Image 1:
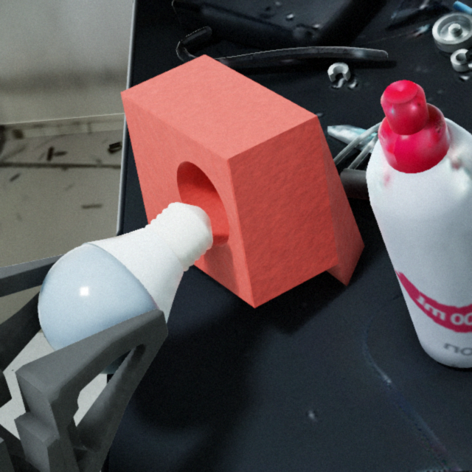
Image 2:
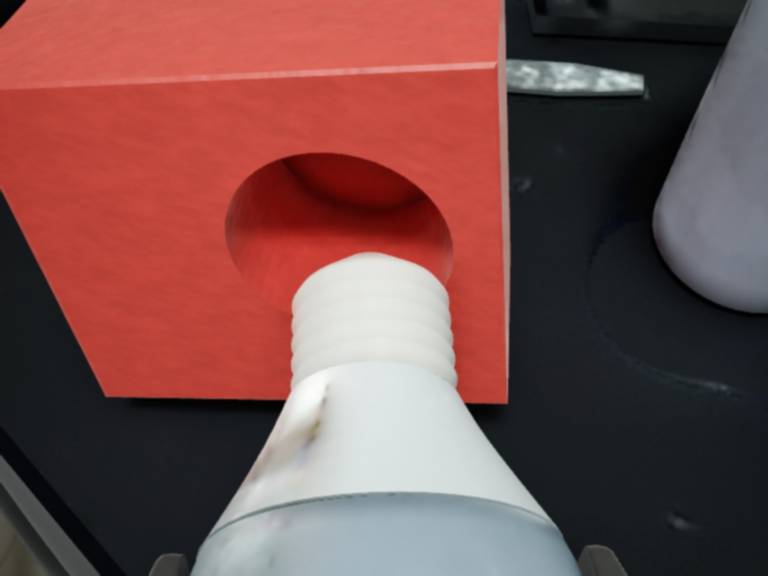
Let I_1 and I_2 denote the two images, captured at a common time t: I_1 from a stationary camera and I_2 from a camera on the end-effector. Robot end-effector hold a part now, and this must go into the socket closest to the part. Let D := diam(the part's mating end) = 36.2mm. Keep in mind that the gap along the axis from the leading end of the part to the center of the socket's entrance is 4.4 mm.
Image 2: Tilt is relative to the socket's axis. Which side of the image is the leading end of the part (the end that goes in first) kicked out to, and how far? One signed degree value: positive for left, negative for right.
11°
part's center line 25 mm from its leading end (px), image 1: [162, 252]
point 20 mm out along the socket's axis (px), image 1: [164, 223]
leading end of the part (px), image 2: [369, 269]
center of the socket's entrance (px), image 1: [202, 204]
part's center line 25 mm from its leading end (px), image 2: [374, 401]
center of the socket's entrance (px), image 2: [337, 249]
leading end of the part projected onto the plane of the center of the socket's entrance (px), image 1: [210, 210]
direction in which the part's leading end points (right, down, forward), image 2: [-0.05, -0.83, 0.56]
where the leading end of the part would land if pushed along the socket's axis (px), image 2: [372, 252]
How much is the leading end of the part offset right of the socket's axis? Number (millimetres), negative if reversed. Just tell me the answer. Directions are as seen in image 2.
6.0
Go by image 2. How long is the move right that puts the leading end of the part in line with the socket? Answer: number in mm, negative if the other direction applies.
-6.0
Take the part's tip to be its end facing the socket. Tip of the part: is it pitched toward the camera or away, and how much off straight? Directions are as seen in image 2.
Toward, 11°
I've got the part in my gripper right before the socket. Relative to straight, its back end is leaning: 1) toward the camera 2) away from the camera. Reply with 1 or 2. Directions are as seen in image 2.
2
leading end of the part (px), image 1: [202, 215]
